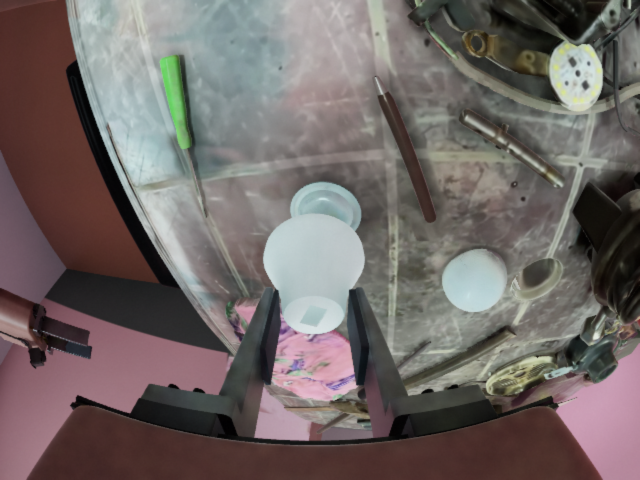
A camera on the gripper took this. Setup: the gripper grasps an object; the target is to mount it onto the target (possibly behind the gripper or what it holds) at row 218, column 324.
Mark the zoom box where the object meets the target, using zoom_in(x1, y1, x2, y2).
zoom_in(160, 150, 370, 360)
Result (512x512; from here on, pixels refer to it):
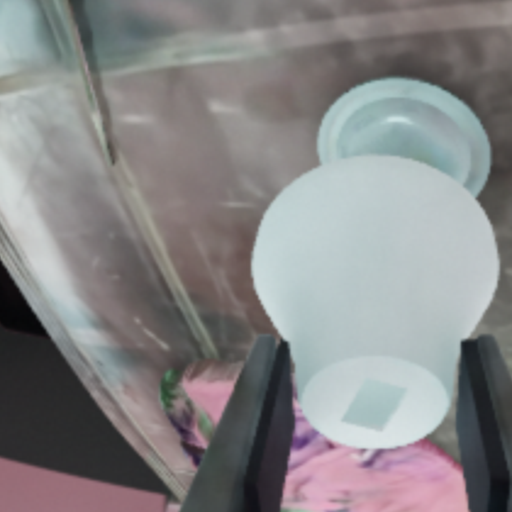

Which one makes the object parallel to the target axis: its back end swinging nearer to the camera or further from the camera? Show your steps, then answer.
Leading end at [375, 256]
30 mm back along its center line: [375, 343]
If it were straight, that would be at [351, 351]
The difference has a component of 11.0 px nearer to the camera
At about 2.91 px/mm, that's 11.0 / 2.91 = 3.8 mm
Its back end leans asin(3.8 / 30) = 7° that way, so its leading end points further from the camera
Answer: further

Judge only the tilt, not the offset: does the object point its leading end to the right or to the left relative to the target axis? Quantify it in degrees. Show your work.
Leading end at [375, 256]
30 mm back along its center line: [375, 343]
If it were straight, that would be at [351, 351]
The difference has a component of 20.9 px to the right
At about 4.74 px/mm, that's 20.9 / 4.74 = 4.4 mm
Its back end leans asin(4.4 / 30) = 8° that way, so its leading end points to the left
Answer: 8 deg left

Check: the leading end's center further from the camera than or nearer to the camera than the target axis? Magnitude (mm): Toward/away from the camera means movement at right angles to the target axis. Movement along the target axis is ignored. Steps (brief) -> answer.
Leading end at [375, 256], target at [400, 166]
Gap along the axis ≈ 36.6 mm
Pushed straight on, it lands at [397, 168]
Its miss has a component of 2.5 px further from the camera
Scale that way ≈ 2.83 px/mm
Offset = 2.5 / 2.83 = 0.9 mm
Answer: 0.9 mm further

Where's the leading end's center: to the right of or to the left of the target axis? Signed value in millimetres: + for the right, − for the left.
-0.6

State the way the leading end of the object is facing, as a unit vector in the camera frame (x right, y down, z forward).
[-0.01, -0.57, 0.82]
